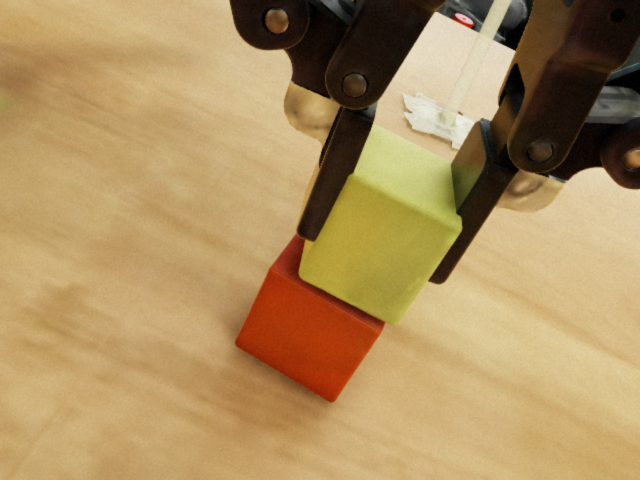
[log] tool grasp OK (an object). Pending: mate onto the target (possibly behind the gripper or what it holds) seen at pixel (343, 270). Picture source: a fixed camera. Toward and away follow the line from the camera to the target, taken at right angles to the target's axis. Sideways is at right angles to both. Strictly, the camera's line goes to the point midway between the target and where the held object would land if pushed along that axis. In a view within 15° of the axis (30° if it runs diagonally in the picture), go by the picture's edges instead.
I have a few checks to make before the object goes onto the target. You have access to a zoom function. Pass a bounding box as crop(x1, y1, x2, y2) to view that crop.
crop(210, 190, 480, 460)
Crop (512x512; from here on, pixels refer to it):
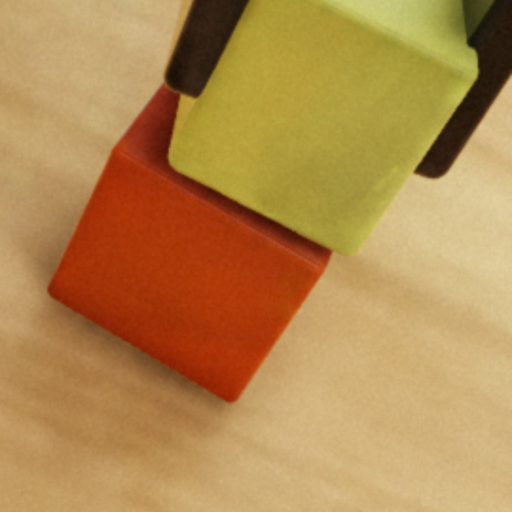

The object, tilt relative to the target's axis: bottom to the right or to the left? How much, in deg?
1° right

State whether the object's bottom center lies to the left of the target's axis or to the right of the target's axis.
right

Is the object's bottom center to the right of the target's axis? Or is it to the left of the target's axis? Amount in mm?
1 mm right

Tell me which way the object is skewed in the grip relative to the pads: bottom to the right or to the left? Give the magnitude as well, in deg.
2° left

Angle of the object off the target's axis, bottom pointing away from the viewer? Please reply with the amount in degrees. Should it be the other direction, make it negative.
-1

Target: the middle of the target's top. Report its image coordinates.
(252, 152)

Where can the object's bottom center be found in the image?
(267, 147)

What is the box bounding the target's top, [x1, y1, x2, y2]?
[110, 46, 378, 274]

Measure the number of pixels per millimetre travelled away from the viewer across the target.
4.5

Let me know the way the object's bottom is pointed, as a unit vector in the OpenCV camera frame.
[-0.35, 0.72, 0.60]

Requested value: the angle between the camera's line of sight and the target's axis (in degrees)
51

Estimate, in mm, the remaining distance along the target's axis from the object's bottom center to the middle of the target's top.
1 mm

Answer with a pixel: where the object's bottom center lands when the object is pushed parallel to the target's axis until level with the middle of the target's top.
(263, 154)

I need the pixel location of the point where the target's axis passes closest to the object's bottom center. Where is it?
(256, 145)

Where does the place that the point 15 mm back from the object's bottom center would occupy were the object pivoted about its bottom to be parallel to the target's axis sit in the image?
(311, 72)

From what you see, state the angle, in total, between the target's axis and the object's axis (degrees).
1
